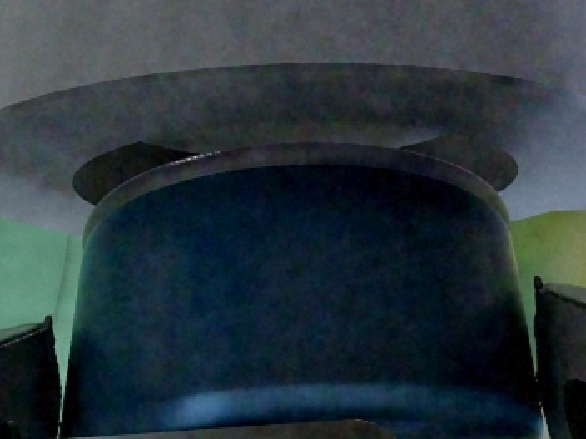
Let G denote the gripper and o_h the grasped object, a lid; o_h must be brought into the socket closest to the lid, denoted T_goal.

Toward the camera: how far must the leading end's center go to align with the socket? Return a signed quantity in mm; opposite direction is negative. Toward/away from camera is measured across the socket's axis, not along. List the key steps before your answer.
Leading end at (299, 235), socket at (298, 187)
Gap along the axis ≈ 8.5 mm
Pushed straight in, it lands at (298, 186)
Its miss has a component of 0.9 px toward the camera
Scale that way ≈ 1.38 px/mm
Offset = 0.9 / 1.38 = 0.7 mm
Answer: -0.7
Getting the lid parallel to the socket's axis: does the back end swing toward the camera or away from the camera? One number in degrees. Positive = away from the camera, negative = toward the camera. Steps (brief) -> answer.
If it were straight, the lid would be seen about 79° from end-on
It's seen about 68° from end-on
Its back end leans 79 - 68 = 11° toward the camera, so its leading end points away from the camera
Answer: +11
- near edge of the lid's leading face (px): (297, 138)
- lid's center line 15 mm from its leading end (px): (301, 323)
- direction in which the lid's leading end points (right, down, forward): [-0.05, -0.84, 0.55]
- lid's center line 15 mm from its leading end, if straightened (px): (301, 327)
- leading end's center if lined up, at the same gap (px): (299, 236)
